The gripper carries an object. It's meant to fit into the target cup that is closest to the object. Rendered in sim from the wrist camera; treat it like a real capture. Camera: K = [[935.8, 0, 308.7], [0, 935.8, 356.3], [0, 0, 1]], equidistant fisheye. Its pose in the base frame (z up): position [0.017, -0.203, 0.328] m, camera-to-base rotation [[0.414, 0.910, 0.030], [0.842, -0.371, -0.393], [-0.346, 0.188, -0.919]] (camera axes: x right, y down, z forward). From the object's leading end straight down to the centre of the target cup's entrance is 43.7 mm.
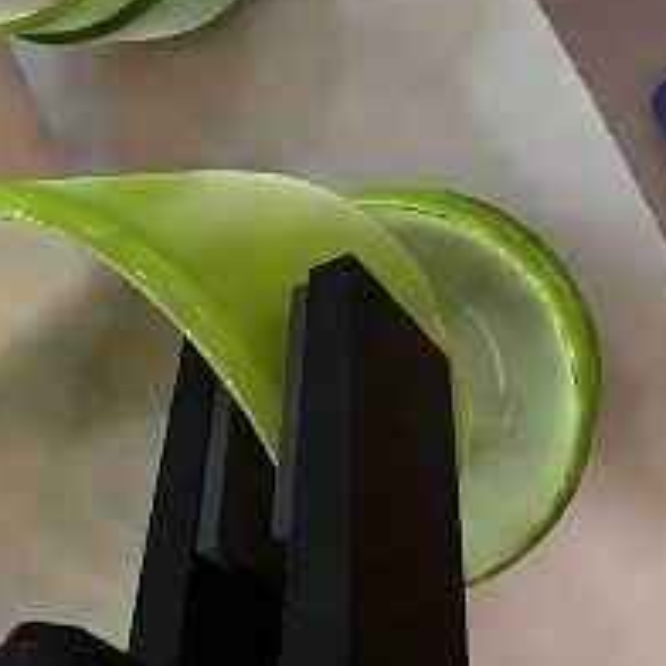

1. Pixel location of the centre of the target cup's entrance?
(376, 407)

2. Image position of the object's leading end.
(274, 381)

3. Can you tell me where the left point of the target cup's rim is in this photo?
(196, 391)

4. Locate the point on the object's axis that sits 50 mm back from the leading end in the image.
(121, 482)

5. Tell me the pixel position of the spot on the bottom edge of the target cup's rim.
(372, 589)

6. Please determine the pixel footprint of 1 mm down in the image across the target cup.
3.8

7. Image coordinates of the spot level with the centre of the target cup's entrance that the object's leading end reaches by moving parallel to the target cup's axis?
(339, 345)

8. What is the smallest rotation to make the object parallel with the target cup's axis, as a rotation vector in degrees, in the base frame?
[-14, -4, 0]

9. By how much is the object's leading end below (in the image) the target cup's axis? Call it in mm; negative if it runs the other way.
-15.5

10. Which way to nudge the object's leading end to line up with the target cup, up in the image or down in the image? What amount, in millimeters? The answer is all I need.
down, 15.5 mm

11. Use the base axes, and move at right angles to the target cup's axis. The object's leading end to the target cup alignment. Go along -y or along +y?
+y

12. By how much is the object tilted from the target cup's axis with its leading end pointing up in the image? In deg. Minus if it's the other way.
+9.6

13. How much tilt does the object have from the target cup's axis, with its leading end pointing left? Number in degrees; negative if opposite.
-10.7

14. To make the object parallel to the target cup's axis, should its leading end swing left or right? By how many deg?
left, 10.7°

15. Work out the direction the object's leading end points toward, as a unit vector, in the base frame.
[-0.07, 0.24, -0.97]
